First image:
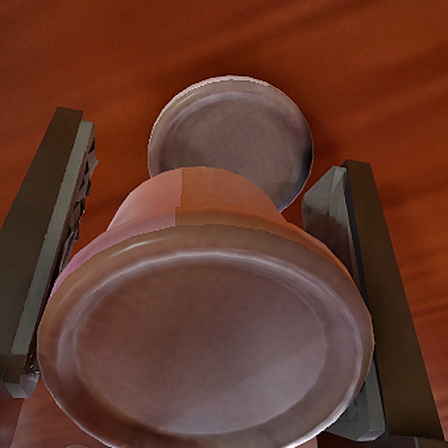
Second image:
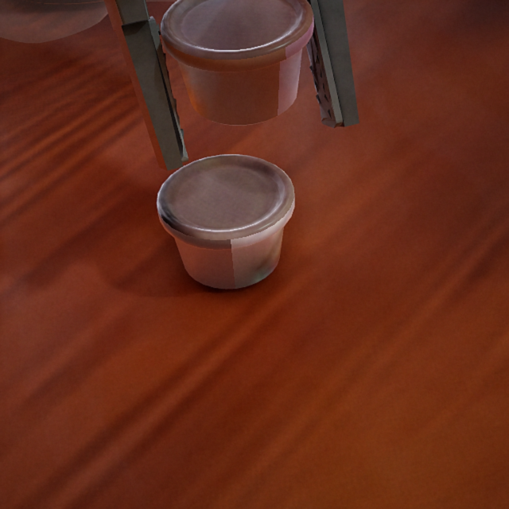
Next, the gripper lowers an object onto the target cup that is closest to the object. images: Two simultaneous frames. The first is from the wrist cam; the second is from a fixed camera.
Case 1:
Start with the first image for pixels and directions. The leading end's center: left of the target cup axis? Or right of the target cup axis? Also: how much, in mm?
9 mm left

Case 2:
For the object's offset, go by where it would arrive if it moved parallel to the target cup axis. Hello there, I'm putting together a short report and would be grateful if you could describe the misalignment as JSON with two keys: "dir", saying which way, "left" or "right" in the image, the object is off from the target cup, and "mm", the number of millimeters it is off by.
{"dir": "left", "mm": 9}

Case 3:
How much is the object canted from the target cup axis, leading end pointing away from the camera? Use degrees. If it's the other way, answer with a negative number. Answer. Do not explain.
0
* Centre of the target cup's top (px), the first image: (230, 162)
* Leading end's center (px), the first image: (196, 238)
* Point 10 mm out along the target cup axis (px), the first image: (234, 182)
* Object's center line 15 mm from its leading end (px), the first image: (200, 302)
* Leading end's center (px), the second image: (244, 96)
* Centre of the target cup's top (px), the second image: (225, 193)
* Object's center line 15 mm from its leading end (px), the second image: (239, 50)
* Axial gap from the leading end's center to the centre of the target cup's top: 30 mm
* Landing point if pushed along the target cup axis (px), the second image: (251, 182)
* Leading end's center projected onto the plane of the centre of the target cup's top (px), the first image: (193, 162)

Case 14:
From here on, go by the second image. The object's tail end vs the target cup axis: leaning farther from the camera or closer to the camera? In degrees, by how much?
1° closer
